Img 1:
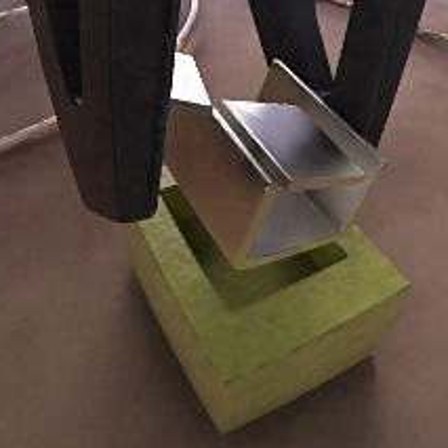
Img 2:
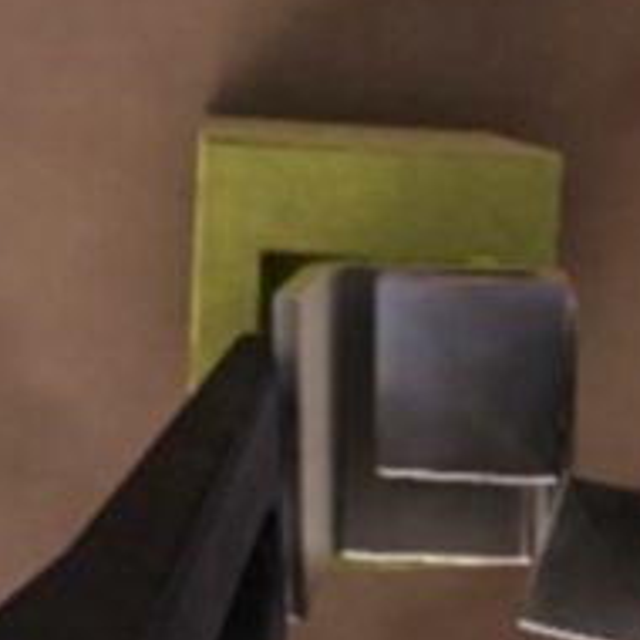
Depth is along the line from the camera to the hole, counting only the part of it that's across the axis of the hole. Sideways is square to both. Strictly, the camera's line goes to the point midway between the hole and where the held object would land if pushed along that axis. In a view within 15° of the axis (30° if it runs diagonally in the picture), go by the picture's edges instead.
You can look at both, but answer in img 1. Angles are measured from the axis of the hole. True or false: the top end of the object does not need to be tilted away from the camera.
True
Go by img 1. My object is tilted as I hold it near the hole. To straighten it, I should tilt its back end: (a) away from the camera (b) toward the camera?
b
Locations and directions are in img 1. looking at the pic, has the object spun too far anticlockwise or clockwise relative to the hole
anticlockwise
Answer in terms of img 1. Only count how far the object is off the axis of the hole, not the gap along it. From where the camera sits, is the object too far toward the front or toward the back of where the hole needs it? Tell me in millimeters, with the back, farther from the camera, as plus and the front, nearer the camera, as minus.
-4 mm
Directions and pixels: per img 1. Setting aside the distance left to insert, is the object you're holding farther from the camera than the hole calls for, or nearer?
Nearer
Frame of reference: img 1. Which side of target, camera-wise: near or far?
Near.
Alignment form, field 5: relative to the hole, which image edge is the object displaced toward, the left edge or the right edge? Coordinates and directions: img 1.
Left edge
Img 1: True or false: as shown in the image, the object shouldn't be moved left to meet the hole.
True
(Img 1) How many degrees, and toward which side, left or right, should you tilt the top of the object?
14 degrees, left
